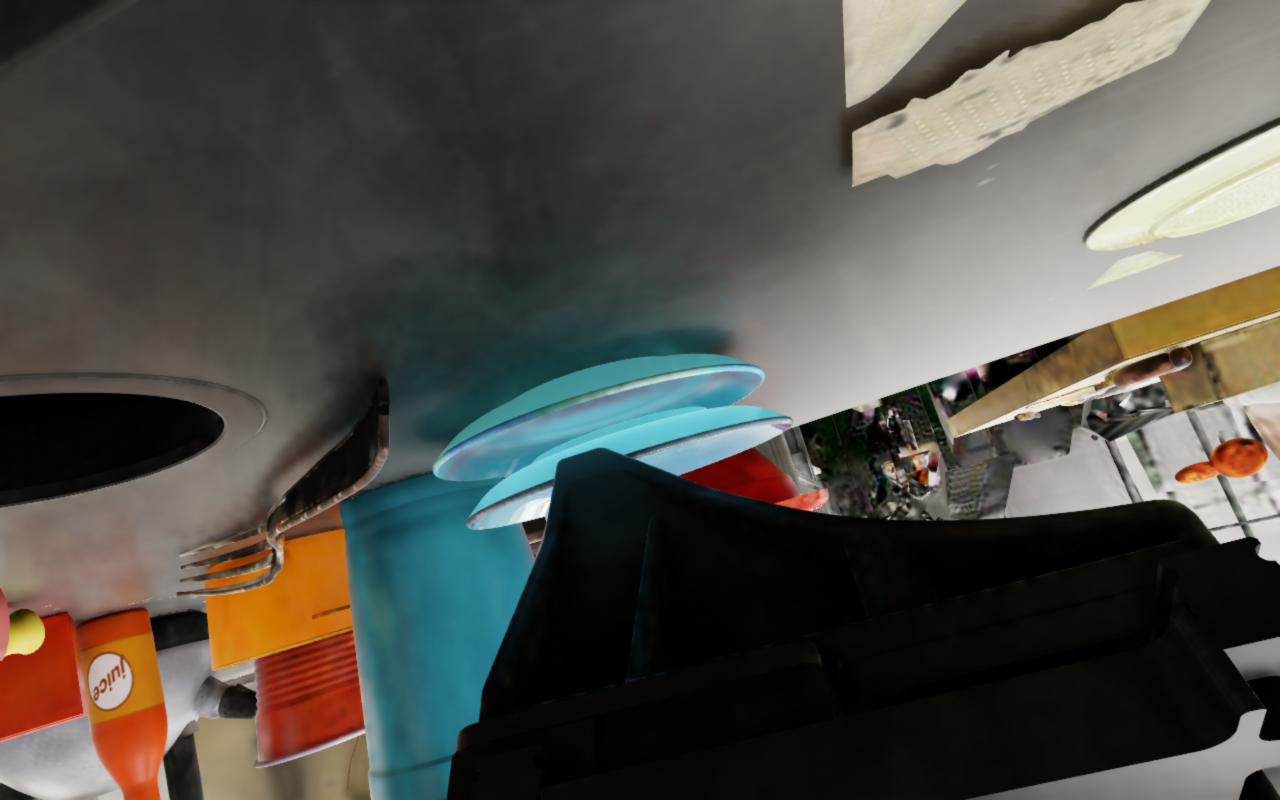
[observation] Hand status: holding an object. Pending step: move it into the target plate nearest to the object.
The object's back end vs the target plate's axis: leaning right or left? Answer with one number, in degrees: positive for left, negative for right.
-1
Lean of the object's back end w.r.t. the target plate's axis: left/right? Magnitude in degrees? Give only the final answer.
Right, 1°
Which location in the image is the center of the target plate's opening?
[603, 429]
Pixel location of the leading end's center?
[620, 437]
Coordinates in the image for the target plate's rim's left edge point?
[446, 476]
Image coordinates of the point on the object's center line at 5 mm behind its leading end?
[625, 453]
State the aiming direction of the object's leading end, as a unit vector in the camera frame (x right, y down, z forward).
[-0.30, -0.94, 0.18]
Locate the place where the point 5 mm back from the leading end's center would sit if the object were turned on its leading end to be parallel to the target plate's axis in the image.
[625, 453]
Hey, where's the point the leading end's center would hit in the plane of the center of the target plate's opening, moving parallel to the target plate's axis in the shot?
[617, 428]
